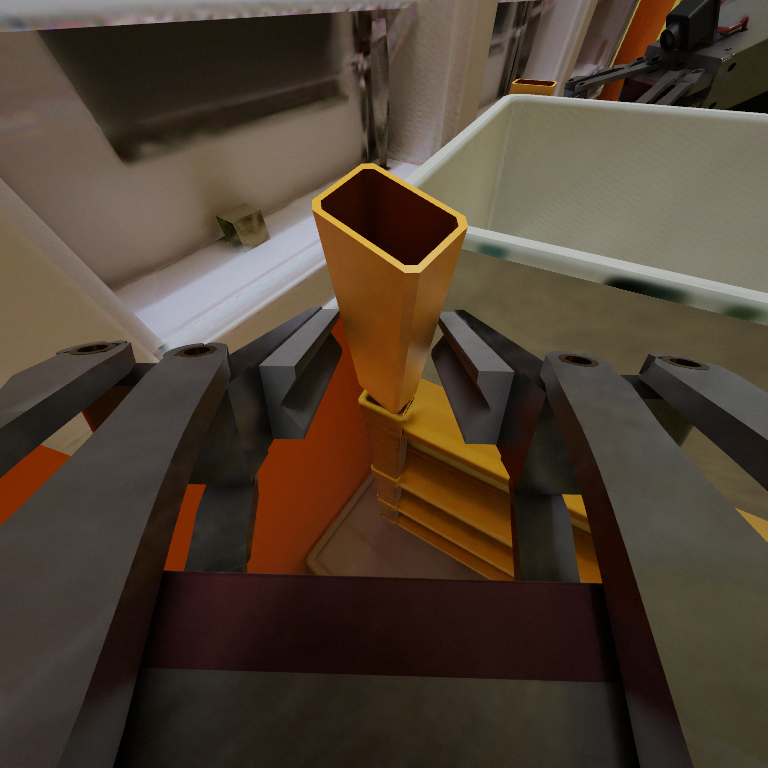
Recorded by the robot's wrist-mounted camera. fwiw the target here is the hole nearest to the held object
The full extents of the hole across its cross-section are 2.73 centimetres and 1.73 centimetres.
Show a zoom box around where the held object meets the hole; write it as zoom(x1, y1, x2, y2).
zoom(290, 250, 490, 450)
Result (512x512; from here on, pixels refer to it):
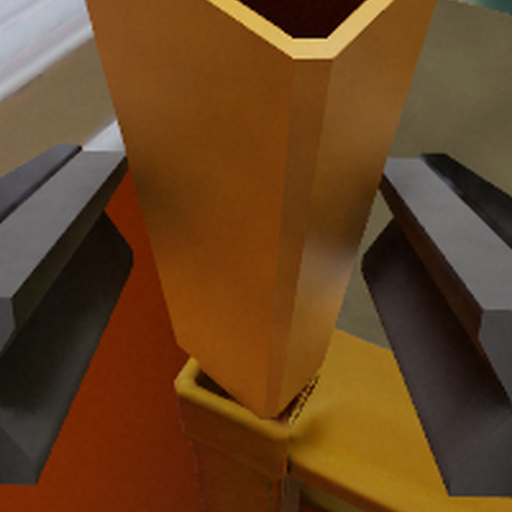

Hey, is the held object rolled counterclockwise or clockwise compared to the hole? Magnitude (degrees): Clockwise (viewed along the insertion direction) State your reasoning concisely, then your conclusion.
Across its lower end, its midline runs from [214, 344] to [284, 402]
Matched to the hole, that would run from [208, 352] to [290, 393]
So it's rolled about 13° clockwise
Answer: clockwise, 13°

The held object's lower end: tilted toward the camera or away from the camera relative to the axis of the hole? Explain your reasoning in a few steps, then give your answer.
If it were straight, the held object would be seen about 32° from end-on
It's seen about 18° from end-on
Its back end leans 32 - 18 = 14° toward the camera, so its lower end points away from the camera
Answer: away
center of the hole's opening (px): [247, 379]
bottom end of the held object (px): [248, 372]
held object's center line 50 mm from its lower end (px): [249, 301]
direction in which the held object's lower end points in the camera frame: [0.01, 0.35, 0.94]
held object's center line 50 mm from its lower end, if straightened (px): [246, 252]
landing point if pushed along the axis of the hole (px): [248, 380]
